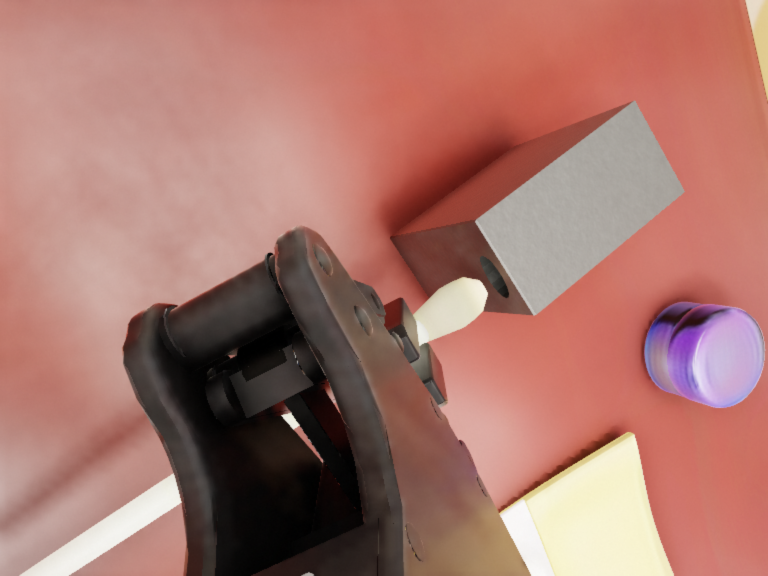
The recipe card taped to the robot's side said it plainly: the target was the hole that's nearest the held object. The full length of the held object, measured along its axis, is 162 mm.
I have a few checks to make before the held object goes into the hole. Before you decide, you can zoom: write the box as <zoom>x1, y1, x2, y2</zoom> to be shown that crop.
<zoom>410, 210, 540, 340</zoom>
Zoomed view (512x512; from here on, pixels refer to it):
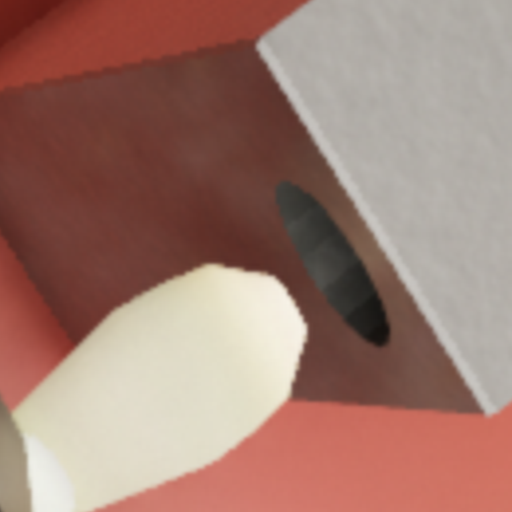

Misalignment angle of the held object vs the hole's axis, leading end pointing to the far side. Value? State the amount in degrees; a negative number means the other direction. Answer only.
-9.2

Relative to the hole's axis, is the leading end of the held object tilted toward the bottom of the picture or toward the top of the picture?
down

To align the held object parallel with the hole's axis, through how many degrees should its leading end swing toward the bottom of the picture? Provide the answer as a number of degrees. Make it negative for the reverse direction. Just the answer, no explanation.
-5.0
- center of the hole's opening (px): [332, 264]
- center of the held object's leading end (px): [288, 304]
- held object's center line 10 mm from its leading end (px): [149, 395]
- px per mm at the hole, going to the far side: 6.6

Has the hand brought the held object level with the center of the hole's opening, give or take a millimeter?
no
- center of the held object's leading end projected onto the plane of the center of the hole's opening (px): [334, 268]
